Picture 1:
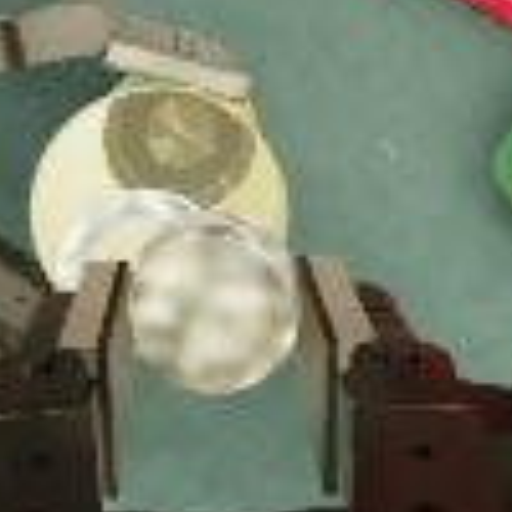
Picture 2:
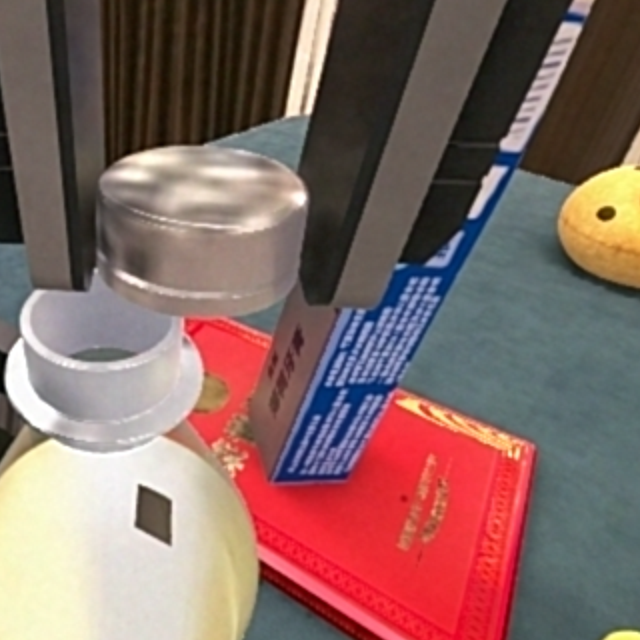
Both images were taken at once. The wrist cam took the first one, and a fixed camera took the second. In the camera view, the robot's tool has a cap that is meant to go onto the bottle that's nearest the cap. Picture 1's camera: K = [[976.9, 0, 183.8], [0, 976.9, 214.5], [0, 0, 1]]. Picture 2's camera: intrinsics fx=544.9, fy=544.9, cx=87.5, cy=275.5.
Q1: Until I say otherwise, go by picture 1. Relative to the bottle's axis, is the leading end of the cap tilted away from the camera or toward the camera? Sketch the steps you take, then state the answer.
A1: If it were straight, the cap would be seen about 17° from end-on
It's seen about 15° from end-on
Its back end leans 17 - 15 = 2° toward the camera, so its leading end points away from the camera
Final answer: Away

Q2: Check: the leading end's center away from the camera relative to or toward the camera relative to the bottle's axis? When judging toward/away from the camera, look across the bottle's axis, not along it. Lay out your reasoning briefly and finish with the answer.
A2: Picture 1: leading end at x=213, y=291, bottle at x=138, y=290
Picture 2: leading end at x=193, y=260, bottle at x=101, y=311
Let g be the gap along the axis, d the offset away from picture 1's camera, and s the offset to the right in picture 1
s ≈ 12.8 mm
In picture 1 it looks -2.5 mm out along the axis: 0.3 g + 0.95 d - 0.12 s = -2.5
In picture 2 it looks 7.0 mm out along the axis: 0.78 g - 0.6 d - 0.17 s = 7.0
Solving: g = 8.8 mm, d = -3.8 mm
Final answer: Toward

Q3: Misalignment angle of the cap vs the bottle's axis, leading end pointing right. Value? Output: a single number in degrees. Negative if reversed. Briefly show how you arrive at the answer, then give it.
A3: Leading end at x=213, y=291
10 mm back along its center line: x=213, y=308
If it were straight, that would be at x=213, y=310
The difference has a component of 0.3 px left
At about 6.35 px/mm, that's 0.3 / 6.35 = 0.0 mm
Its back end leans asin(0.0 / 10) = 0° that way
Final answer: 0
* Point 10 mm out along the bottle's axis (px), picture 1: x=134, y=307
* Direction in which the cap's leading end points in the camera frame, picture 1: [0.02, -0.19, 0.98]
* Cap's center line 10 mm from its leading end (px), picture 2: x=199, y=195
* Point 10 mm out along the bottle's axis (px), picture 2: x=99, y=256
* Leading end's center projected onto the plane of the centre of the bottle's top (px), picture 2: x=189, y=308
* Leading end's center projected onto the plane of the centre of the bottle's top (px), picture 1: x=213, y=276
